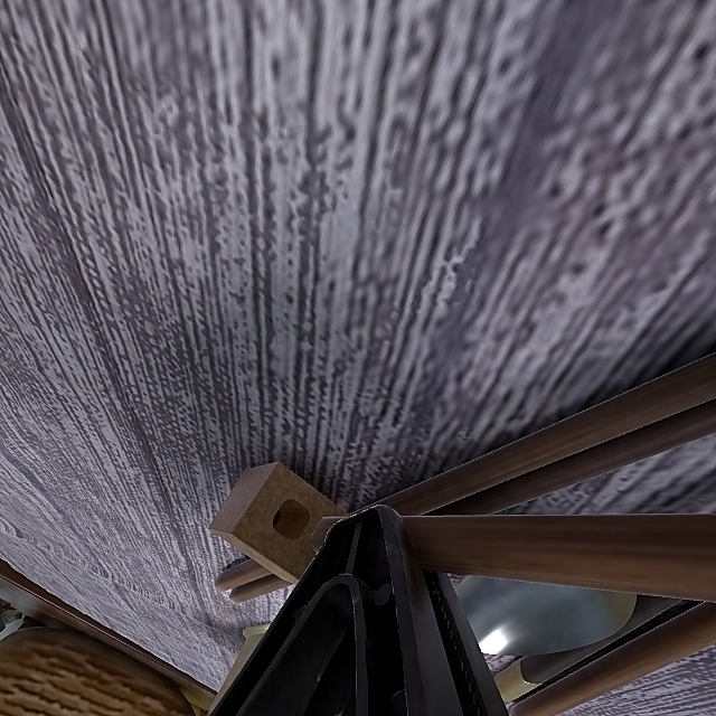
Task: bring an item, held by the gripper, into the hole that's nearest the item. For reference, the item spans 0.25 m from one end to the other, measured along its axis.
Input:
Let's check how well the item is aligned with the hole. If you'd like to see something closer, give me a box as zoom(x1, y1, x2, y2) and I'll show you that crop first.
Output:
zoom(240, 490, 380, 630)
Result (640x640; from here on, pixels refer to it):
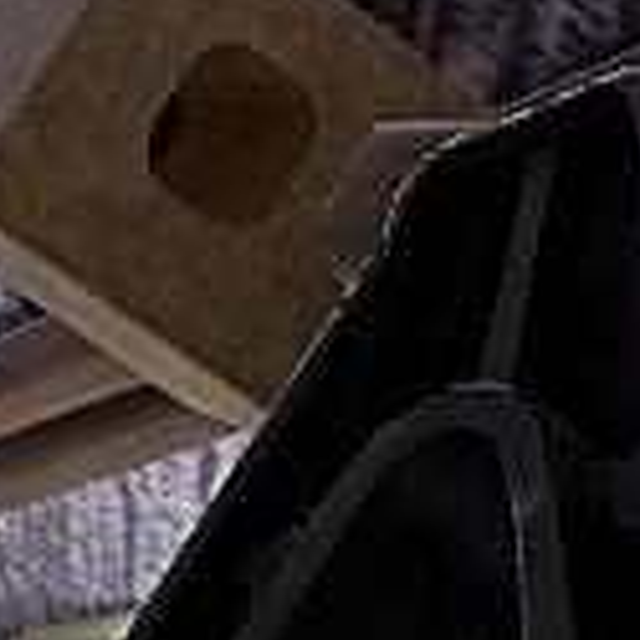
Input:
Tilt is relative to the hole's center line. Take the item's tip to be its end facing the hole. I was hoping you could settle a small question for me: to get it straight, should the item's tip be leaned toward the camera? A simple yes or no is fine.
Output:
No
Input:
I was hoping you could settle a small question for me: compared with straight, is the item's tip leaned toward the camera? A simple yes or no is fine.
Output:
Yes
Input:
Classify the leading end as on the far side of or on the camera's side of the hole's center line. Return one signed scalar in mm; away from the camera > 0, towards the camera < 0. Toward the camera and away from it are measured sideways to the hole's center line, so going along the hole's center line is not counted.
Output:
-0.3
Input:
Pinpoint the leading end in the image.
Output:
(387, 219)
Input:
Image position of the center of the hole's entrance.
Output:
(234, 135)
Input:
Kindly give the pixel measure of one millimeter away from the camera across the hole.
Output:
17.3
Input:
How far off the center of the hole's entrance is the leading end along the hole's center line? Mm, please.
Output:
20.9 mm
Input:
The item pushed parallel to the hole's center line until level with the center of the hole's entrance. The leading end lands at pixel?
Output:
(220, 194)
